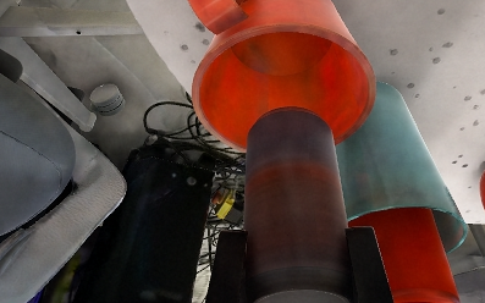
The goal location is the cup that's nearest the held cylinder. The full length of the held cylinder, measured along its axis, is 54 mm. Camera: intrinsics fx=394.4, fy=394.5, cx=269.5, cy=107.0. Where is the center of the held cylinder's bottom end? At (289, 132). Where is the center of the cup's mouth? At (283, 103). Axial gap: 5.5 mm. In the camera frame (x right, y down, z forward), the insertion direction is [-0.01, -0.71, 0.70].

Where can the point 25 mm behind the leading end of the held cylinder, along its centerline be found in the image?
(293, 199)
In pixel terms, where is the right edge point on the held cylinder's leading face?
(327, 130)
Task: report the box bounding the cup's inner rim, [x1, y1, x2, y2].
[199, 33, 368, 154]
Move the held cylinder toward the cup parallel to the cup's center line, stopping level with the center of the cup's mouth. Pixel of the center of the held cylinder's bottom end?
(288, 120)
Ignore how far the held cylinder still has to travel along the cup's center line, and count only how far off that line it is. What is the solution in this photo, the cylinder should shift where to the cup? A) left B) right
A
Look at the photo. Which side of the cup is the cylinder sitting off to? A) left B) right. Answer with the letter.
B
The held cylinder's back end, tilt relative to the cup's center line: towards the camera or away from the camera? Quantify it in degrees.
0°
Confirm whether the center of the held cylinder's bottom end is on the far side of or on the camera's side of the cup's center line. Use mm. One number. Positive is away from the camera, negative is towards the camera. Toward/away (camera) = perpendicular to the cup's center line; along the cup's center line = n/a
8.0
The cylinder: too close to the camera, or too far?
Too far
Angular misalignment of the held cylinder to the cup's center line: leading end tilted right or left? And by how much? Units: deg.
0°
